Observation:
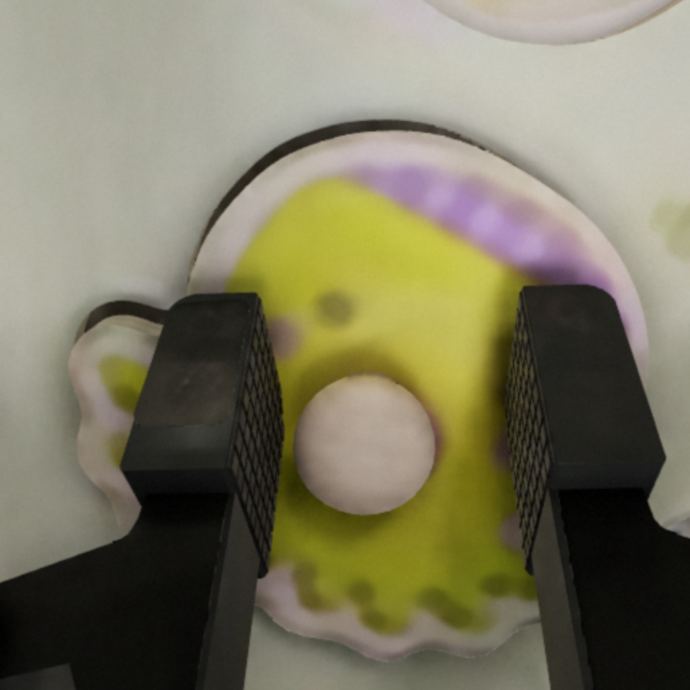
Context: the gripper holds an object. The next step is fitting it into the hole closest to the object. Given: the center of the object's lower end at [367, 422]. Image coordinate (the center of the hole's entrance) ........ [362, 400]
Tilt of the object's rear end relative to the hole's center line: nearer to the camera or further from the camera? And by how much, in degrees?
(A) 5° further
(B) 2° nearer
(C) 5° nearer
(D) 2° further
B
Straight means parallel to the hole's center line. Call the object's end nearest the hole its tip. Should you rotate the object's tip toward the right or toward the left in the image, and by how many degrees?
Toward the left, 7°
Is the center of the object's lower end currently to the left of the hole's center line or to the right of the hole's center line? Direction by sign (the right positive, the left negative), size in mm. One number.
+0.1
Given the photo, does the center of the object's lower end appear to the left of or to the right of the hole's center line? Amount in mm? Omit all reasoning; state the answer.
right, 0.1 mm
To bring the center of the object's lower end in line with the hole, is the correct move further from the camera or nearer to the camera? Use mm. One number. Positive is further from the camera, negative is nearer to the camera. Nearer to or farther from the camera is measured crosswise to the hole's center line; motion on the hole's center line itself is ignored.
-0.4
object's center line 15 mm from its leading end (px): [361, 495]
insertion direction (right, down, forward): [-0.11, -0.29, 0.95]
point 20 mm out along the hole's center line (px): [381, 492]
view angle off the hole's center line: 24°
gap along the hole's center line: 5.2 mm
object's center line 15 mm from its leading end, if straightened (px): [383, 497]
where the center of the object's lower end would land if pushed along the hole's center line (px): [363, 403]
